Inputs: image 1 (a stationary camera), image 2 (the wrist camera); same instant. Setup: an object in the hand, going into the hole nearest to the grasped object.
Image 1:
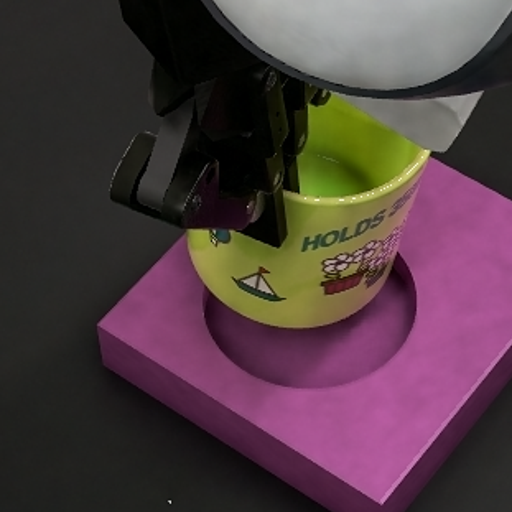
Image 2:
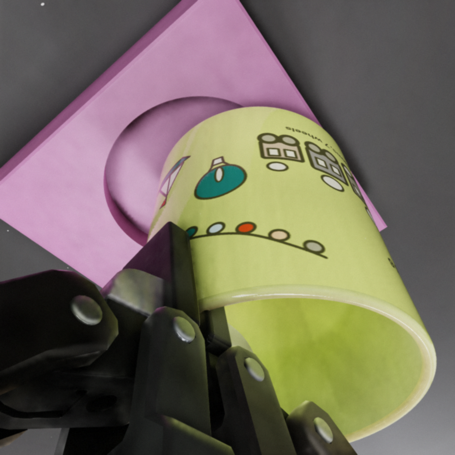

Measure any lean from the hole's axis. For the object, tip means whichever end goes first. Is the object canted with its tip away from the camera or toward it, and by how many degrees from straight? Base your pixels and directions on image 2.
Tip toward the camera, 3°

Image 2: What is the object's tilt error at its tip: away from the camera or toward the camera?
The tip is off by 3° toward the camera.
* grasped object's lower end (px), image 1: [290, 237]
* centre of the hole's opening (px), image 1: [309, 298]
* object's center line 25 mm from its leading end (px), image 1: [297, 205]
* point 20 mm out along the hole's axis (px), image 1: [309, 268]
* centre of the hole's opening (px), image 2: [198, 187]
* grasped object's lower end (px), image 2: [253, 192]
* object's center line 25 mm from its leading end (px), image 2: [257, 228]
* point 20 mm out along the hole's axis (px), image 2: [203, 210]
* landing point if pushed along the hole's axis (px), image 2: [248, 182]
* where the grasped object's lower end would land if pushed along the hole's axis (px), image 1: [290, 253]
